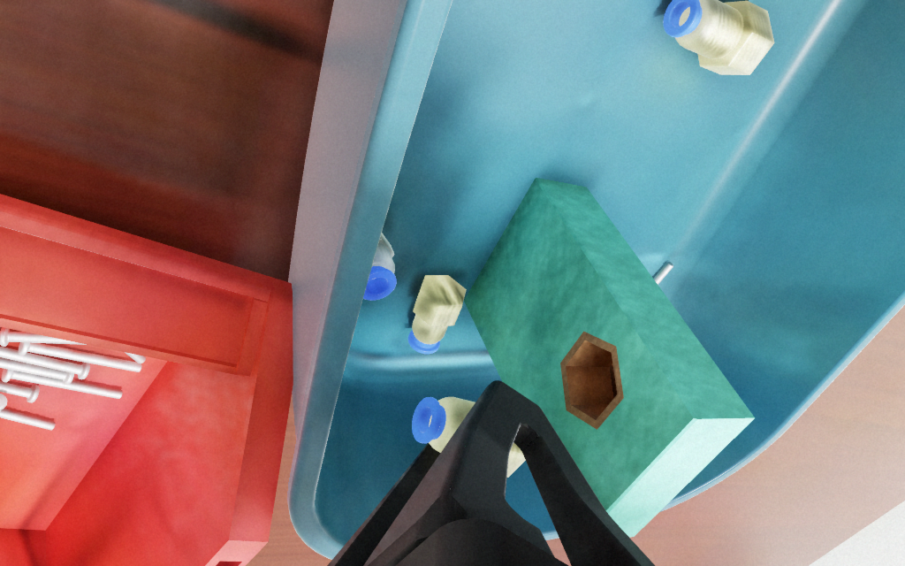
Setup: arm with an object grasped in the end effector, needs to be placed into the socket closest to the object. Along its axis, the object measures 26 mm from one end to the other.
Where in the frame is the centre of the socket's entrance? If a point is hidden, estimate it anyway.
(590,379)
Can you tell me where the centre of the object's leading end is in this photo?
(511,439)
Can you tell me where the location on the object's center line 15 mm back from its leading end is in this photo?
(462,428)
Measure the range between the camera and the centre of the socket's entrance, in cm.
19.4 cm
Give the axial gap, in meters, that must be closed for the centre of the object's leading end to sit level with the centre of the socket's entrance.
0.0195 m
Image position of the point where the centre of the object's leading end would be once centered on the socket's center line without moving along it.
(528,378)
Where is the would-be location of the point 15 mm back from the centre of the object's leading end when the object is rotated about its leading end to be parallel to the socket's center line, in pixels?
(459,440)
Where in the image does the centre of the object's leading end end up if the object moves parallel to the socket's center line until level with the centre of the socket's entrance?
(572,437)
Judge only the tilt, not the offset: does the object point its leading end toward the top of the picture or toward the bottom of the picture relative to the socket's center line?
Down
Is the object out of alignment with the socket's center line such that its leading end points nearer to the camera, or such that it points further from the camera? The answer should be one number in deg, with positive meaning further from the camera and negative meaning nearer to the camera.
2.7
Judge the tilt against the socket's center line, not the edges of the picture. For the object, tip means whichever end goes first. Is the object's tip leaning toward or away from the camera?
It's leaning away from the camera.
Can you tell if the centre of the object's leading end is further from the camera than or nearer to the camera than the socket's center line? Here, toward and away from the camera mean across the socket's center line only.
Further
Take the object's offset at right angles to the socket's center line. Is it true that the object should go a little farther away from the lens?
No
